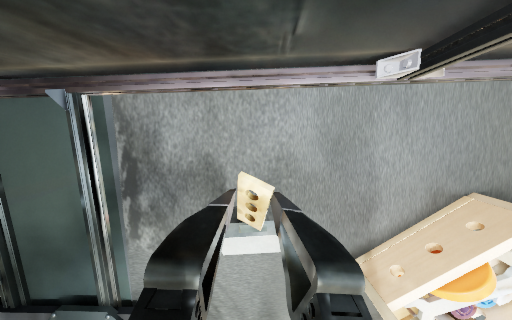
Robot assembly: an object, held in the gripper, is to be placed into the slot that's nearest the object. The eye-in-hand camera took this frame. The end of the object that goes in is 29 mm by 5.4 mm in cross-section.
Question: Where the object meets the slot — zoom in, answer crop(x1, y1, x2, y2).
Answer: crop(190, 180, 300, 290)
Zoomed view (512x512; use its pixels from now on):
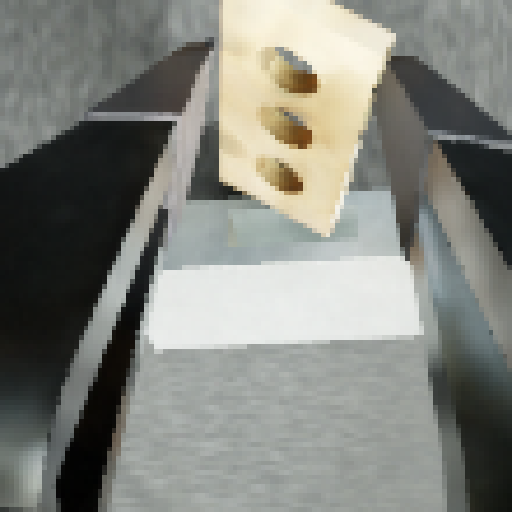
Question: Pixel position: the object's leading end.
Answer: [277, 197]
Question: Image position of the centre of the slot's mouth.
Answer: [292, 225]
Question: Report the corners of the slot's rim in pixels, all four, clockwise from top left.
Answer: [228, 211], [355, 203], [358, 239], [226, 247]
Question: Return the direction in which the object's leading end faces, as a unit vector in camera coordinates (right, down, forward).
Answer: [-0.10, 0.71, 0.70]
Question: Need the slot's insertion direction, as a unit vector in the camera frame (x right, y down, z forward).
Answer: [0.09, 0.75, 0.66]
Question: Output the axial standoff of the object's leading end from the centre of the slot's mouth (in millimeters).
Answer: 23.6 mm
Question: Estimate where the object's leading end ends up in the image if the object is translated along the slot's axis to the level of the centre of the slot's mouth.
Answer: [288, 245]
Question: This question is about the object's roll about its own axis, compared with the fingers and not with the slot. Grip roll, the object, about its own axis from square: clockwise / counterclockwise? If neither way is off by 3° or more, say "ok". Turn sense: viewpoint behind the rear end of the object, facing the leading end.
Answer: clockwise
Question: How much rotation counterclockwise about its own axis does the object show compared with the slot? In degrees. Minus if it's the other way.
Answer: -28.2
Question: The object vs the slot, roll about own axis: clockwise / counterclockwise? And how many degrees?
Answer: clockwise, 28.2°
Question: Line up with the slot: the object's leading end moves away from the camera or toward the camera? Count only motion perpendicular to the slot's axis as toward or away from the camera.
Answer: away
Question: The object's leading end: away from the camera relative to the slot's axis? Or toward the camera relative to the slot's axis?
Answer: toward
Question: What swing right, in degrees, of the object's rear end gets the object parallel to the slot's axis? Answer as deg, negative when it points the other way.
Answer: -10.0
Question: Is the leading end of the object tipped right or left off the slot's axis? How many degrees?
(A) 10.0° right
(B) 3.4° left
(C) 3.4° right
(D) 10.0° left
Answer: D
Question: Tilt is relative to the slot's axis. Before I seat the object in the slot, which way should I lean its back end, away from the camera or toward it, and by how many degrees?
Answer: Away from the camera, by 5.6 degrees.
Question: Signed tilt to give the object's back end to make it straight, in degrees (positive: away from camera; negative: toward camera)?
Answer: +5.6°
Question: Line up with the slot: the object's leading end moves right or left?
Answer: right
